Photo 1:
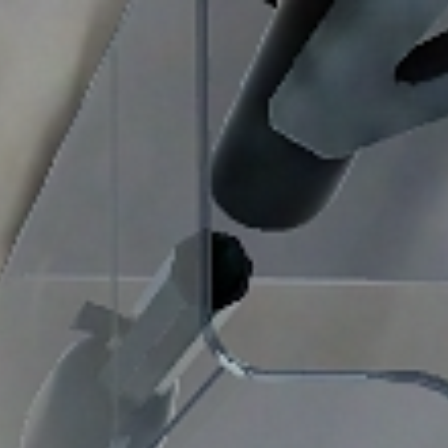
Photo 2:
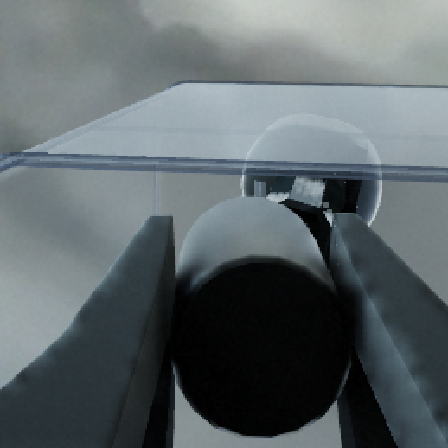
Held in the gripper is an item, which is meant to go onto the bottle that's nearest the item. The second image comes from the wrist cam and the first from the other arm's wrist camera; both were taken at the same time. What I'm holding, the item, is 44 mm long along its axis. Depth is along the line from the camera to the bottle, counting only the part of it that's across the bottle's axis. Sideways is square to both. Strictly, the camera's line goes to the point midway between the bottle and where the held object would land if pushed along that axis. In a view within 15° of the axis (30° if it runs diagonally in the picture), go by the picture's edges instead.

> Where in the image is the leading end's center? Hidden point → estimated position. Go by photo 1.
[272, 176]
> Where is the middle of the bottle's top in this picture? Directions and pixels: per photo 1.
[211, 270]
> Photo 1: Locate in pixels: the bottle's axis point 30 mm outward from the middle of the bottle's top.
[293, 161]
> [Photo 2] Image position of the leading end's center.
[249, 265]
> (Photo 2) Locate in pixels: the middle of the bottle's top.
[293, 242]
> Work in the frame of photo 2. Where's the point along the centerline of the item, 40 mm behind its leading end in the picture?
[259, 338]
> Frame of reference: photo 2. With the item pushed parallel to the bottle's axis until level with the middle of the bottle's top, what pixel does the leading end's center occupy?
[271, 215]
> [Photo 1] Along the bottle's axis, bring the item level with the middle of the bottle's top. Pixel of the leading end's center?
[187, 290]
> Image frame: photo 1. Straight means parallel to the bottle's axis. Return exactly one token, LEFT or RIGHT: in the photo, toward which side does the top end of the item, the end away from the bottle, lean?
LEFT
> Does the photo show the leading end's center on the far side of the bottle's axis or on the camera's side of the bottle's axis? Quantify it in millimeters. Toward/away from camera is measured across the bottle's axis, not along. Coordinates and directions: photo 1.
camera's side, 5.9 mm
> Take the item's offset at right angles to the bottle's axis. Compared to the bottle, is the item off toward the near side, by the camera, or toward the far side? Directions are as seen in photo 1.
Toward the near side, 5.9 mm.
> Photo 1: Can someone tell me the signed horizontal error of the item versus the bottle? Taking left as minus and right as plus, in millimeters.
-1.3 mm
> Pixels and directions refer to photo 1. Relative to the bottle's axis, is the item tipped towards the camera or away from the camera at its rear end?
away
